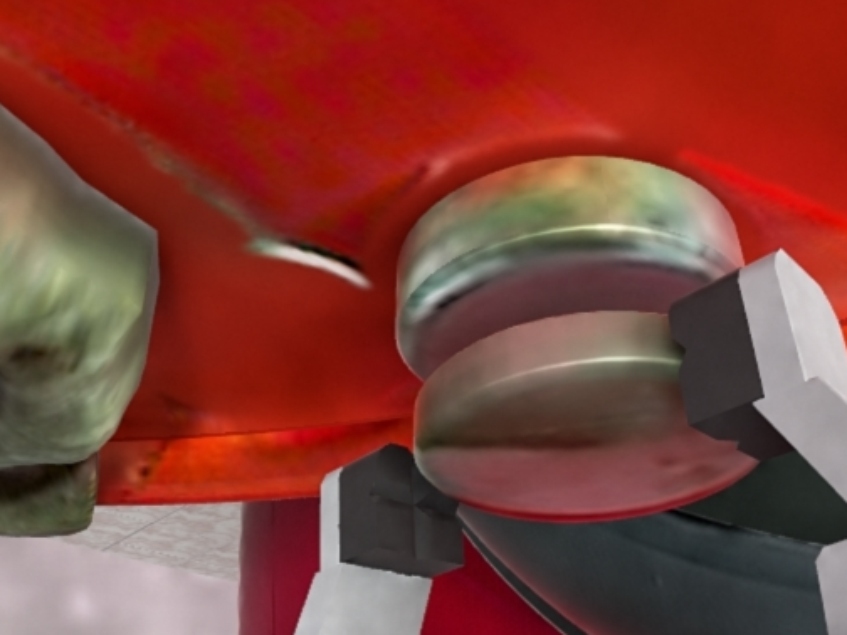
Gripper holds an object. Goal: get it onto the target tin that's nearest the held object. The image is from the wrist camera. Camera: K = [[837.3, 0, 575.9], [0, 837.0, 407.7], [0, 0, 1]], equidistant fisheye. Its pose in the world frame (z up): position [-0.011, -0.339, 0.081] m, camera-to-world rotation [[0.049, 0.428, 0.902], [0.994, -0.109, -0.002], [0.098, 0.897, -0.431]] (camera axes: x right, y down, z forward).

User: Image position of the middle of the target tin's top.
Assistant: [577, 341]
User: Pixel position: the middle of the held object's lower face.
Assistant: [594, 409]
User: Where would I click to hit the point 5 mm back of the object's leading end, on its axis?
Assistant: [597, 439]
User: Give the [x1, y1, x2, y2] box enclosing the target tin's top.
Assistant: [397, 233, 753, 418]
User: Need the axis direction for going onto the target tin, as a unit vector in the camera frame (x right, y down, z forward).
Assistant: [-0.10, -0.90, 0.43]
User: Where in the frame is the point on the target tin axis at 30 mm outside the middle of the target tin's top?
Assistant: [597, 523]
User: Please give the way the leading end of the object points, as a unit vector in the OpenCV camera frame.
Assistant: [-0.07, -0.88, 0.47]
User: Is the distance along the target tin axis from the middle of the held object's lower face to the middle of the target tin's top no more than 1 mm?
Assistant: no
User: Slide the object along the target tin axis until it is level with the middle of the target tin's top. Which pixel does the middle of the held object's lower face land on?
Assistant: [586, 340]
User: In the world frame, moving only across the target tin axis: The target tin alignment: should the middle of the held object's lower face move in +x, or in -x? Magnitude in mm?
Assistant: 0.0 mm
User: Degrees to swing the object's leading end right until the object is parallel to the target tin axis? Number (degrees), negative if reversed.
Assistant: -1
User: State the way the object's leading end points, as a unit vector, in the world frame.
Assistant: [0.04, 0.03, -1.00]
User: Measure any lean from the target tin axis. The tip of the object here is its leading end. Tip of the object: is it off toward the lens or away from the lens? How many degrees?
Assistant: Away from the lens, 2°
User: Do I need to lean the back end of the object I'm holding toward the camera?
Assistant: No.
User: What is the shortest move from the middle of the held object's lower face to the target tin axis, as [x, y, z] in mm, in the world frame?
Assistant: [0.0, -1.4, 0.0]
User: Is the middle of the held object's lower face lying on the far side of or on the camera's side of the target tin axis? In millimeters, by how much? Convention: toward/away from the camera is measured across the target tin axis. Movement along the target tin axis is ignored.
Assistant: 0.0 mm
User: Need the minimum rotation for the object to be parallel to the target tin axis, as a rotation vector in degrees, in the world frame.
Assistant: [-1, 2, 0]
